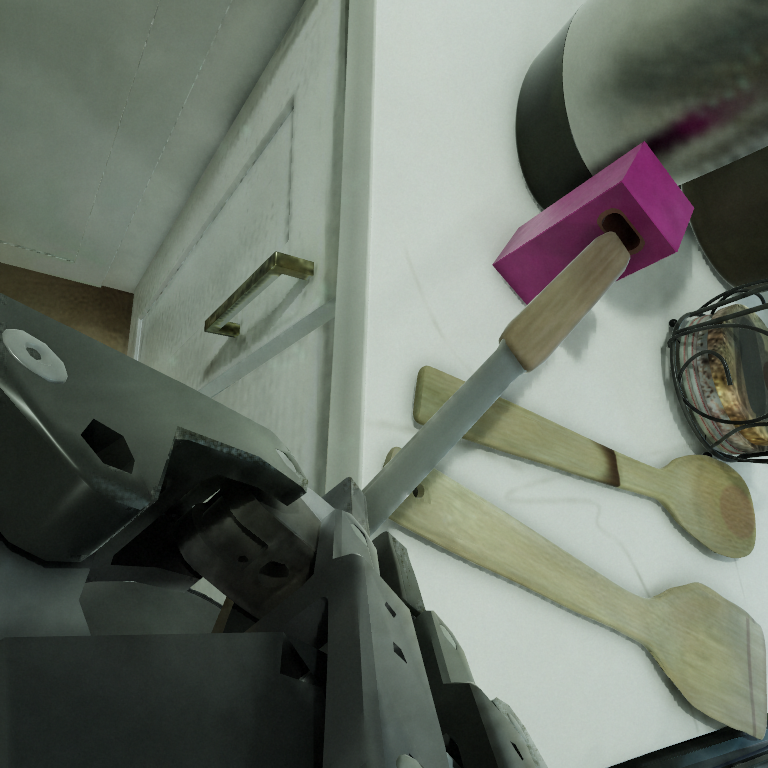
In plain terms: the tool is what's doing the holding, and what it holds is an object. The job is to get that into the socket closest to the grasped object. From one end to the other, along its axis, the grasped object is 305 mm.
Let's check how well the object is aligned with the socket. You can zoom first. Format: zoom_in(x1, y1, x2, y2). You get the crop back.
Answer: zoom_in(530, 180, 700, 350)
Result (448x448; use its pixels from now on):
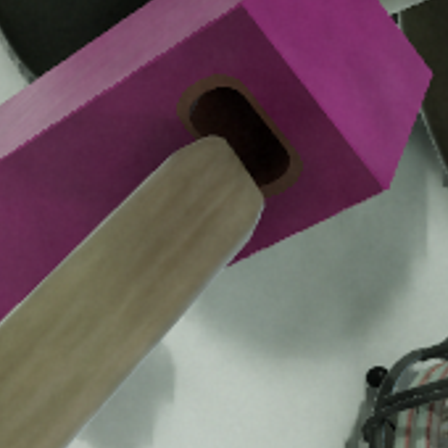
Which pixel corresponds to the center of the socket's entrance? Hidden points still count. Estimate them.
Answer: (239, 137)
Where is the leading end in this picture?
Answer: (230, 174)
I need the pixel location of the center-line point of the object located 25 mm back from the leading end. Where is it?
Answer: (170, 237)
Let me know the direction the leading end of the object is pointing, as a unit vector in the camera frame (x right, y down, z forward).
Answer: [0.63, -0.55, 0.55]
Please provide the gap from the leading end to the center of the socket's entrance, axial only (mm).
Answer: 6 mm
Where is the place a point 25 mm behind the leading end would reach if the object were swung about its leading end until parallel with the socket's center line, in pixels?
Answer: (190, 255)
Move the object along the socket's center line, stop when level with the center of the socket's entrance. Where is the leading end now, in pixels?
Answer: (239, 157)
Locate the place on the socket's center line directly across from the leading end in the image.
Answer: (230, 154)
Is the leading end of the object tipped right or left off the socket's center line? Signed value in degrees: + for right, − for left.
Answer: 9
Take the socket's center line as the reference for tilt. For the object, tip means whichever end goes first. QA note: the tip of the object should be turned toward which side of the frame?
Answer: Left
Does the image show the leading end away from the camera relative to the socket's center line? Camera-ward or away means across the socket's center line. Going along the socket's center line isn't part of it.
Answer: yes
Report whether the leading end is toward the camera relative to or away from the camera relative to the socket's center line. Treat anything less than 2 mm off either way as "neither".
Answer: away
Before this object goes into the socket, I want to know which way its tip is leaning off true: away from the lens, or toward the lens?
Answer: Away from the lens
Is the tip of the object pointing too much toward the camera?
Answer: No
